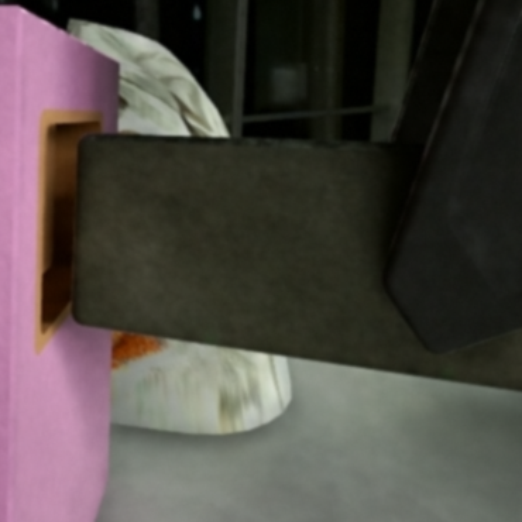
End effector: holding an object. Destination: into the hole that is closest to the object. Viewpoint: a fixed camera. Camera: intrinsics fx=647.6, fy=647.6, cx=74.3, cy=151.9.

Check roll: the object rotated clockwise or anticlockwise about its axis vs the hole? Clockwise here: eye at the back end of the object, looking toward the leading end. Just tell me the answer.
clockwise

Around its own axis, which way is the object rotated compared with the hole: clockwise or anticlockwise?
clockwise

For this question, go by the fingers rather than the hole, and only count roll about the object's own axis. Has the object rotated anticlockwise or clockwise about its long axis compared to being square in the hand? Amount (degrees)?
clockwise, 6°

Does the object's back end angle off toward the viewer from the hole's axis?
yes

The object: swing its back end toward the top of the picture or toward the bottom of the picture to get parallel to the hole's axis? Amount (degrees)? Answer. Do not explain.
up, 1°

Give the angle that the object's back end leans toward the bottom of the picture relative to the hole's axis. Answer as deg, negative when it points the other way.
+1

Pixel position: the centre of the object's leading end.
(114, 215)

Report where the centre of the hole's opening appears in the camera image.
(76, 210)

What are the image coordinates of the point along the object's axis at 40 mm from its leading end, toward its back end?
(332, 233)

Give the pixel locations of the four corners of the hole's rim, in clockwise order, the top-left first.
(44, 123), (101, 121), (97, 268), (40, 339)

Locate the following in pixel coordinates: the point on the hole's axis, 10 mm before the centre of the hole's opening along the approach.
(125, 213)

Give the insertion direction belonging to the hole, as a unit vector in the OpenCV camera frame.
[-0.98, -0.04, 0.21]

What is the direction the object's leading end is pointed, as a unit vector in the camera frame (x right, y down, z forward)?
[-0.93, -0.04, 0.37]

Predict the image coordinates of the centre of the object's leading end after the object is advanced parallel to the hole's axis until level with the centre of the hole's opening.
(76, 213)
